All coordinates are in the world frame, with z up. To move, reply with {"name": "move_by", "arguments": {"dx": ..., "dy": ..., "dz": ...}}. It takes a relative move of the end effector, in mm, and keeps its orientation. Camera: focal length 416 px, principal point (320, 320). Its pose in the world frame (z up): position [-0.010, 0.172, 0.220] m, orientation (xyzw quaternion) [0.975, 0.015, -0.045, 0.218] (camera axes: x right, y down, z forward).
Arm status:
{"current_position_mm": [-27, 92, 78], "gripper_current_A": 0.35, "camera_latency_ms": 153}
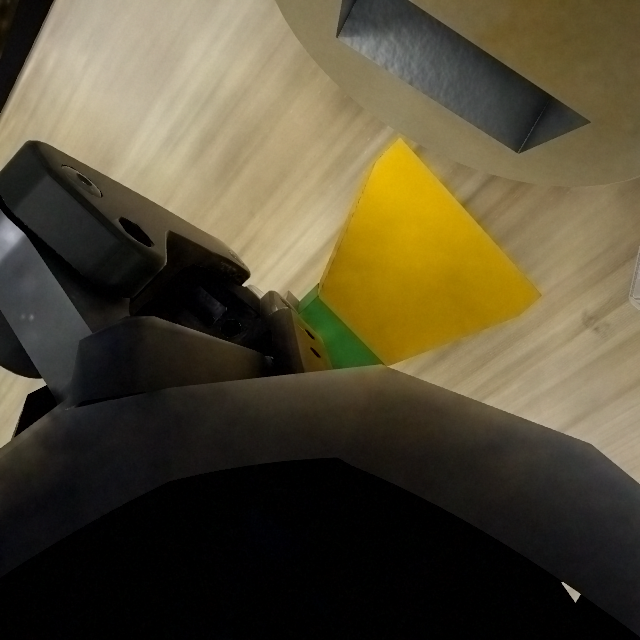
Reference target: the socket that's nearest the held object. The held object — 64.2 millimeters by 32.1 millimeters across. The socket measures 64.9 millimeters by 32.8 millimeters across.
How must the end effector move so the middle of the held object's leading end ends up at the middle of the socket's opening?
{"name": "move_by", "arguments": {"dx": -11, "dy": 40, "dz": 14}}
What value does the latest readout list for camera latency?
153 ms
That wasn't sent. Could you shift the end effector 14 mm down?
{"name": "move_by", "arguments": {"dx": 0, "dy": 0, "dz": -14}}
